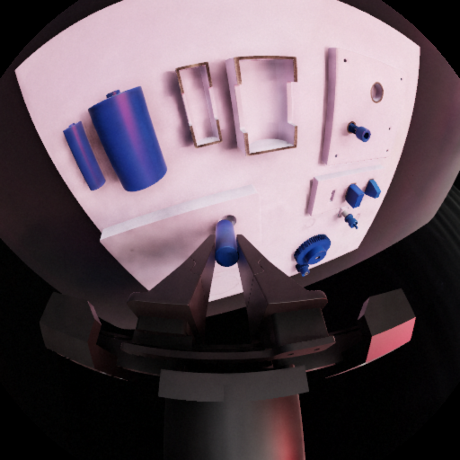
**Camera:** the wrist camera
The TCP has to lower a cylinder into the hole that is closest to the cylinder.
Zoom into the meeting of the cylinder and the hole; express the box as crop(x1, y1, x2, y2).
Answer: crop(190, 190, 290, 290)
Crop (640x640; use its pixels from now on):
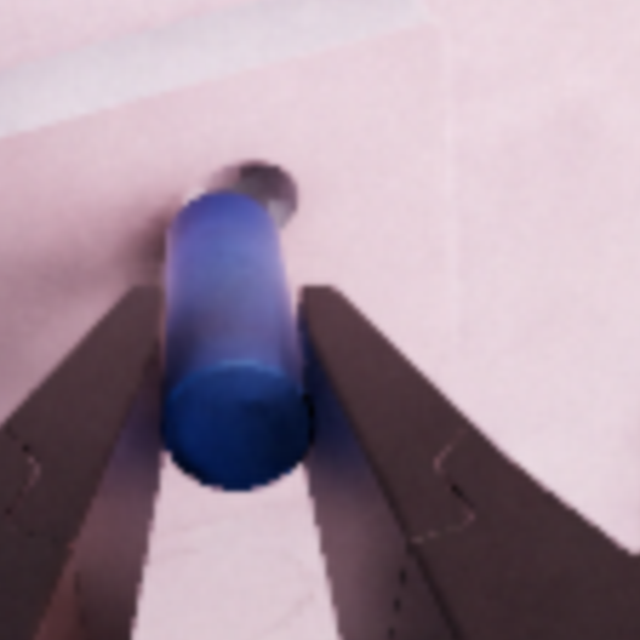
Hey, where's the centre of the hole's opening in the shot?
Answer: [241, 207]
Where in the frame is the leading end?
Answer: [222, 243]
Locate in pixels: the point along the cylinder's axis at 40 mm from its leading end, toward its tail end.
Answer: [234, 386]
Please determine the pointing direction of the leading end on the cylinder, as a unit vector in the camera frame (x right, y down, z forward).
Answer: [-0.06, -0.39, 0.92]
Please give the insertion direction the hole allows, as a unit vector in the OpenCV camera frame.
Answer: [-0.25, -0.70, 0.66]
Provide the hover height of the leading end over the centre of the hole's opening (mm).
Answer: 5.8 mm
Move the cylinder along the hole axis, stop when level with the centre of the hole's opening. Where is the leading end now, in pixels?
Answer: [213, 214]
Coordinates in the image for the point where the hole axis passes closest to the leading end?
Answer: [251, 236]
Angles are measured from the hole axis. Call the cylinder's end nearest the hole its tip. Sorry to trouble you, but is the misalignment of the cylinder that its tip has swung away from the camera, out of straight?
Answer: Yes
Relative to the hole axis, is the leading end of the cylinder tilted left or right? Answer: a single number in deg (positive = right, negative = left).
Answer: 5
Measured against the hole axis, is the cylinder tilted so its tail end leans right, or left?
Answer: left
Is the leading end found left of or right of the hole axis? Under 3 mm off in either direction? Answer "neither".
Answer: left
